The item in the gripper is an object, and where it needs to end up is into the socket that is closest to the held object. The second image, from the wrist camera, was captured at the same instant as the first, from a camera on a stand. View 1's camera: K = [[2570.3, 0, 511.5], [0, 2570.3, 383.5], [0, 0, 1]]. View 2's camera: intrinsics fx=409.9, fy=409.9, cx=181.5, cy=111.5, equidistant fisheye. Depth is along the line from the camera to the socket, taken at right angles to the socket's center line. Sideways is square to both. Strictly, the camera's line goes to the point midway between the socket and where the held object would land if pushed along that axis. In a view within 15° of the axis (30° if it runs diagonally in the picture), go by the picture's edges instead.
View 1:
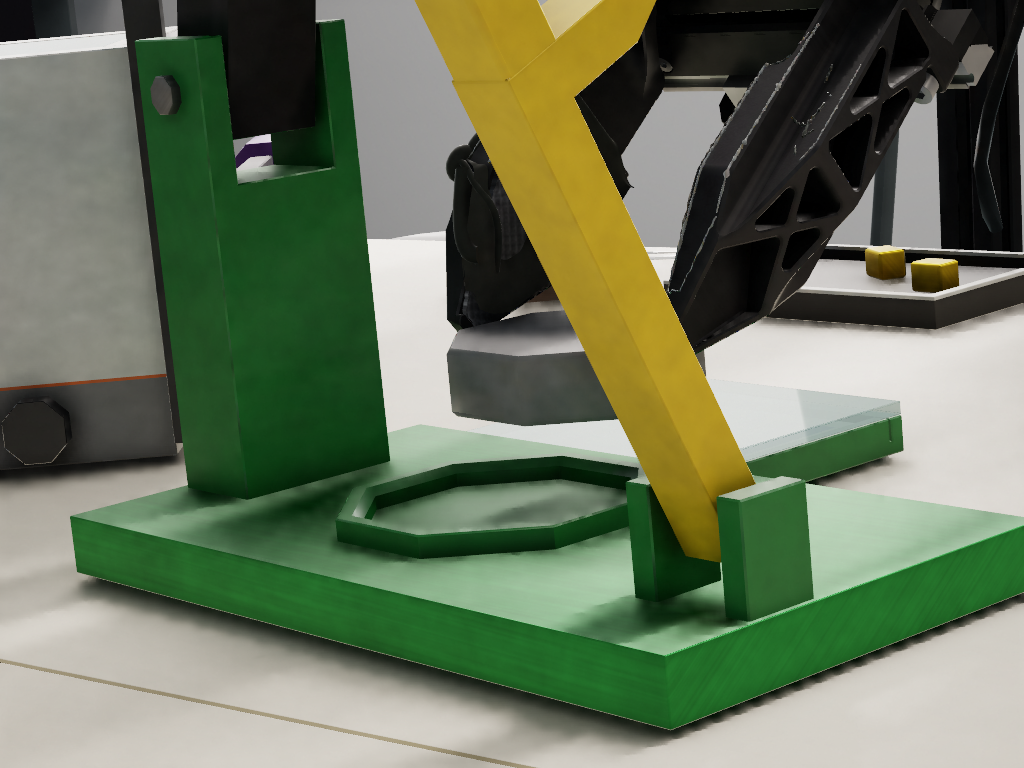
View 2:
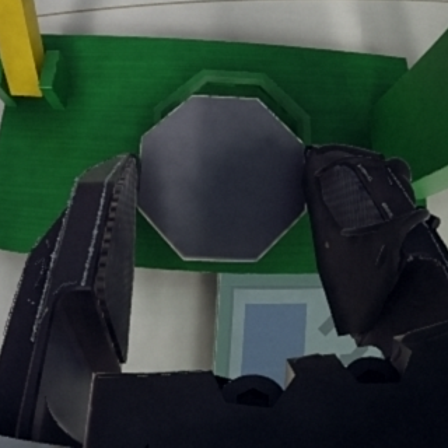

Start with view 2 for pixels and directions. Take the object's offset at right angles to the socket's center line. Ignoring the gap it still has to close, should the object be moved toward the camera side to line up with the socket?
No
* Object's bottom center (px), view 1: (581, 396)
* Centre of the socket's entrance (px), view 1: (498, 491)
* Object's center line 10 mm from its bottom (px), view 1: (576, 340)
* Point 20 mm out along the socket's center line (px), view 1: (487, 378)
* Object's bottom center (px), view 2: (219, 183)
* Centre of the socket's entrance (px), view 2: (232, 143)
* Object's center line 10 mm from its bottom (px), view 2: (223, 175)
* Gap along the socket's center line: 14 mm
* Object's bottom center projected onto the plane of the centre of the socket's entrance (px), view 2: (215, 192)
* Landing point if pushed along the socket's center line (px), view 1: (588, 473)
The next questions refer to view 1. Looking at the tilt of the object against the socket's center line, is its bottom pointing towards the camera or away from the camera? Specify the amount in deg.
0.1 degrees away
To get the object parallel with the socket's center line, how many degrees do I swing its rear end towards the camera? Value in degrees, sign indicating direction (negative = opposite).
-0.1
